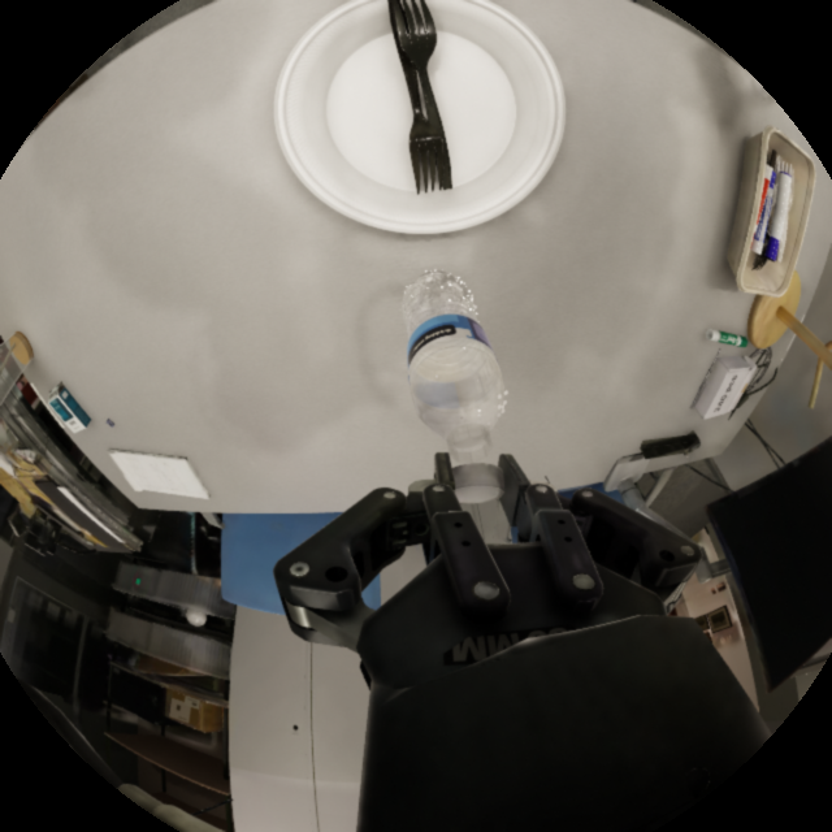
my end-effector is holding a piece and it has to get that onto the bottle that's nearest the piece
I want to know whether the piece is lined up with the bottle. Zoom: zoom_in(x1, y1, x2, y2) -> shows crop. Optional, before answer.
zoom_in(430, 380, 560, 510)
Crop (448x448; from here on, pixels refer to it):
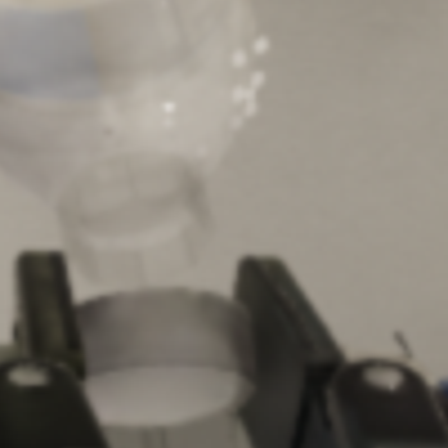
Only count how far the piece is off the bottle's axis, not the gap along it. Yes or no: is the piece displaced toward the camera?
Yes
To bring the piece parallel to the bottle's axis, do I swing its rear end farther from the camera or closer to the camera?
Closer
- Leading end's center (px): (151, 323)
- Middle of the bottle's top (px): (141, 245)
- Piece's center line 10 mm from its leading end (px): (154, 387)
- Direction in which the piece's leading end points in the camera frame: [0.03, -0.86, 0.51]
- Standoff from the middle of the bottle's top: 0.0170 m
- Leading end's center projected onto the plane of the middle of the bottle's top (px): (133, 233)
